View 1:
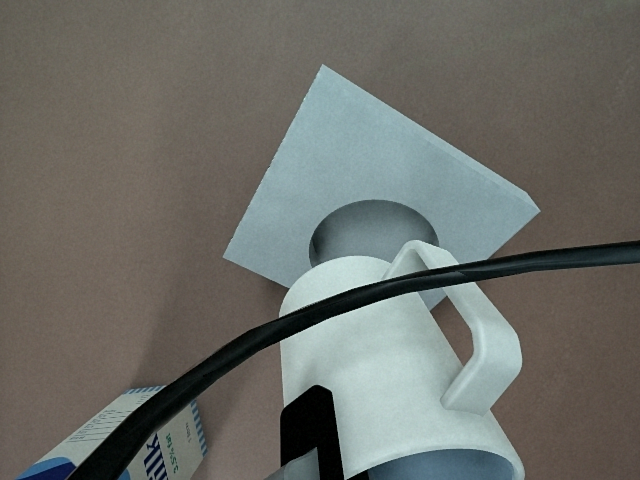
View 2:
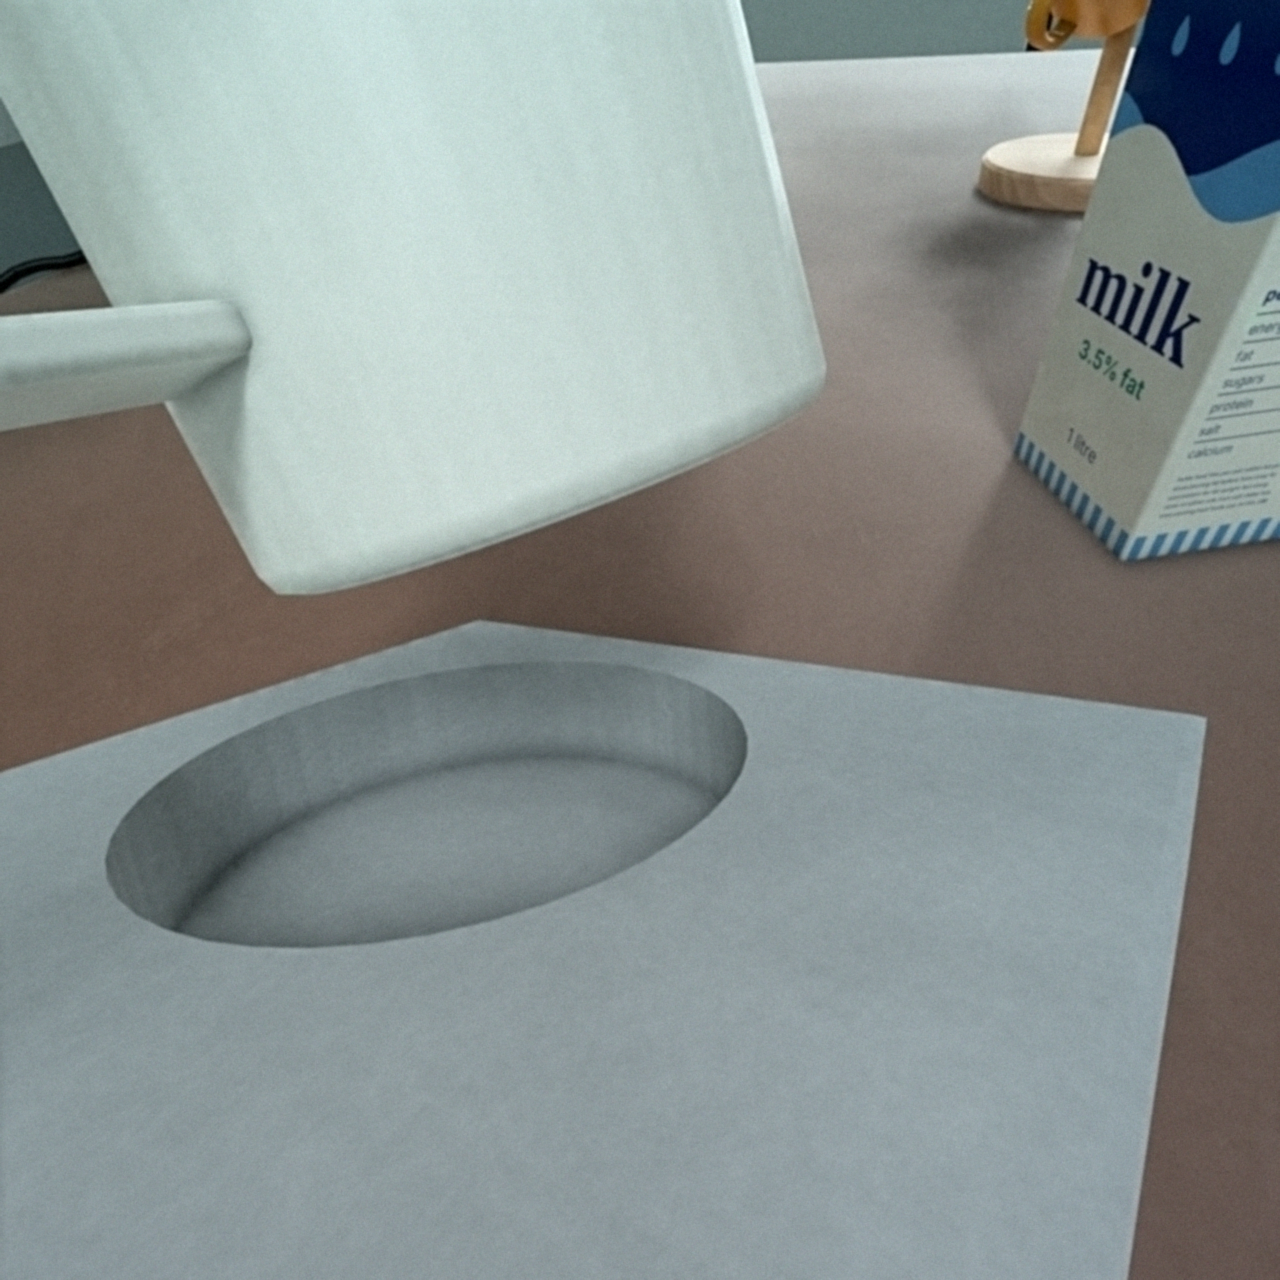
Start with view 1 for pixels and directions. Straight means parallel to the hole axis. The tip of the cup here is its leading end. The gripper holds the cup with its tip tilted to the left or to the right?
The tip is tilted to the left.

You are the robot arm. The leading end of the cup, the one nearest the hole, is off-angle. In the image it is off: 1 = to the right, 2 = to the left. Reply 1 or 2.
2

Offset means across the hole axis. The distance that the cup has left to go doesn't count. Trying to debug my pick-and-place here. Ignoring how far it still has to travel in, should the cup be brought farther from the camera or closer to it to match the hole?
Closer

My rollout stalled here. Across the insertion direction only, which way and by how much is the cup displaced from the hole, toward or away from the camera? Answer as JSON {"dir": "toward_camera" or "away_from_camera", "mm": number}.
{"dir": "away_from_camera", "mm": 14.2}

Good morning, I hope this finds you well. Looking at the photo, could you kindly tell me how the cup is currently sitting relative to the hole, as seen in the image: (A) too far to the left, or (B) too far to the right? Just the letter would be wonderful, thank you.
A

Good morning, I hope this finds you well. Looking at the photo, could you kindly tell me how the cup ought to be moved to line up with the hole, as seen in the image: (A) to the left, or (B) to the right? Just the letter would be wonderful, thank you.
B

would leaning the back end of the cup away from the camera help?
yes

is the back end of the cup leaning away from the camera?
no

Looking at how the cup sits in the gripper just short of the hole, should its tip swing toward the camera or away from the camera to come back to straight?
Its tip should swing 3.5° toward the camera.
